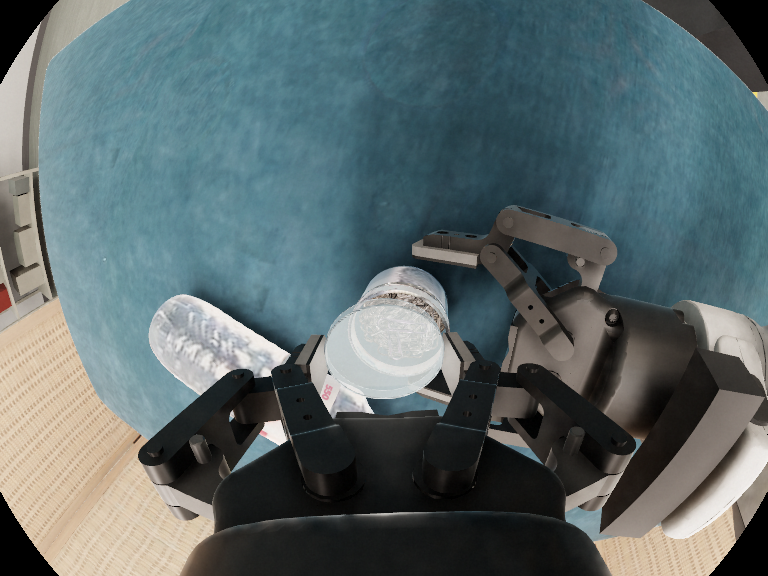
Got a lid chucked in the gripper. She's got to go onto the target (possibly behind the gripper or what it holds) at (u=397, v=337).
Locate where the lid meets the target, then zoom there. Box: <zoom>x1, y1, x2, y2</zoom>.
<zoom>270, 180, 510, 420</zoom>
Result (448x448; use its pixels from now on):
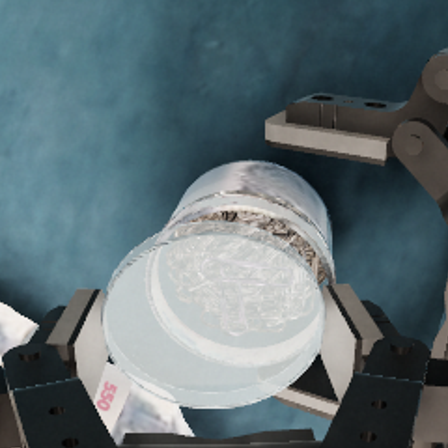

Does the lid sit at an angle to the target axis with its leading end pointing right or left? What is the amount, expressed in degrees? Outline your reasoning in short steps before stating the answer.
Leading end at (213, 316)
10 mm back along its center line: (213, 339)
If it were straight, that would be at (206, 337)
The difference has a component of 7.2 px right
At about 3.76 px/mm, that's 7.2 / 3.76 = 1.9 mm
Its rear end leans asin(1.9 / 10) = 11° that way, so its leading end points left
So: left, 11°

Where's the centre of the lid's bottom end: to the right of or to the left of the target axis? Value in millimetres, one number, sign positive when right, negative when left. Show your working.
Leading end at (213, 316), target at (238, 293)
Gap along the axis ≈ 11.8 mm
Pushed straight on, it lands at (219, 294)
Its miss has a component of 17.6 px left
Scale that way ≈ 3.36 px/mm
Offset = 17.6 / 3.36 = 5.2 mm
So: -5.2

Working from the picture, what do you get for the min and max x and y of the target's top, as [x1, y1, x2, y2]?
[146, 204, 335, 368]

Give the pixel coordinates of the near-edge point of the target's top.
(262, 208)

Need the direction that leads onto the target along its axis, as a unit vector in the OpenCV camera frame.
[0.17, -0.39, 0.91]

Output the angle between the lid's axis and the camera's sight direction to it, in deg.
38°

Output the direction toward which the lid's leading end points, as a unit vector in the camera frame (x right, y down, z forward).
[-0.02, -0.44, 0.90]
